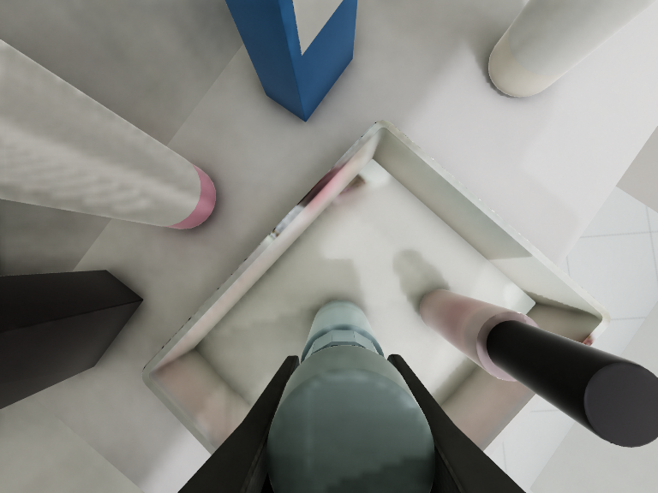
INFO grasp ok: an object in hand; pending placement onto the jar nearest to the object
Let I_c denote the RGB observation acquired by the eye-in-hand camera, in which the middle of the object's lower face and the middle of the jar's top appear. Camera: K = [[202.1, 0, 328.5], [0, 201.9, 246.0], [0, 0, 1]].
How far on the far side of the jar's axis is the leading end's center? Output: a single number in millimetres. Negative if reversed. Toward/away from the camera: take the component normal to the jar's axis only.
-2.4
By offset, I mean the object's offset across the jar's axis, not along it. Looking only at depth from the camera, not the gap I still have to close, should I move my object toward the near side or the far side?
Toward the far side.
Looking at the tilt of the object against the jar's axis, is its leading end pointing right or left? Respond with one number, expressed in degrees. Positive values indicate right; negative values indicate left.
-0.5
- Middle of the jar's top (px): (344, 386)
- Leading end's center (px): (346, 410)
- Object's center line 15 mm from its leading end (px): (350, 456)
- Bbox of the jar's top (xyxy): [299, 341, 389, 433]
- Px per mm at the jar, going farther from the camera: 2.6
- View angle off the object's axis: 36.1°
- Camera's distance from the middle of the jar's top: 9.8 cm
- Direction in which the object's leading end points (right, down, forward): [0.03, 0.05, 1.00]
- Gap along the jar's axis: 15.3 mm
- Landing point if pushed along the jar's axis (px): (344, 380)
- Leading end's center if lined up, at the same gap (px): (346, 417)
